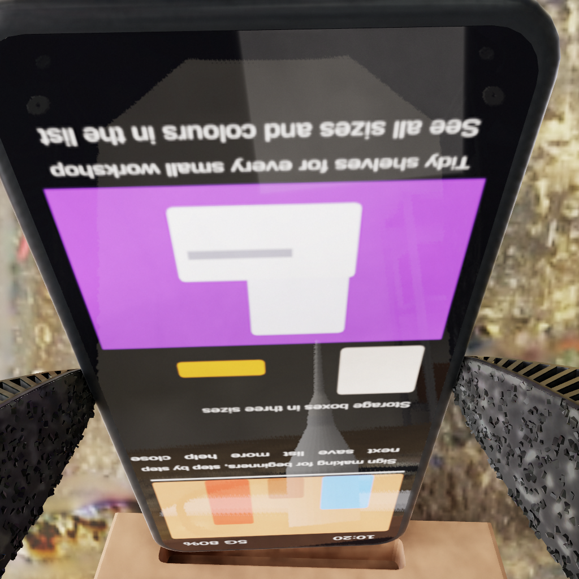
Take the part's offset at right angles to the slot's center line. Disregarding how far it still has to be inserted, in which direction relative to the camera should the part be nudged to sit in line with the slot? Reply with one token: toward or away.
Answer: toward
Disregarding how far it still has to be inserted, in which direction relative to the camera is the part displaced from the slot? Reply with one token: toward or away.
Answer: away
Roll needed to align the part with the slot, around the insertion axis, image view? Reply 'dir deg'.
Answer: cw 4
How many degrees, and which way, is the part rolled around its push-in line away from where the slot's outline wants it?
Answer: 4° counterclockwise.
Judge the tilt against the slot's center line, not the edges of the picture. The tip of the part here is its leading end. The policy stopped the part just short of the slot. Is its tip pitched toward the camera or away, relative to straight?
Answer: Its tip is pitched away from the camera.
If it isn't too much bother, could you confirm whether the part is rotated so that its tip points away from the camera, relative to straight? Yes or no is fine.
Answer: Yes
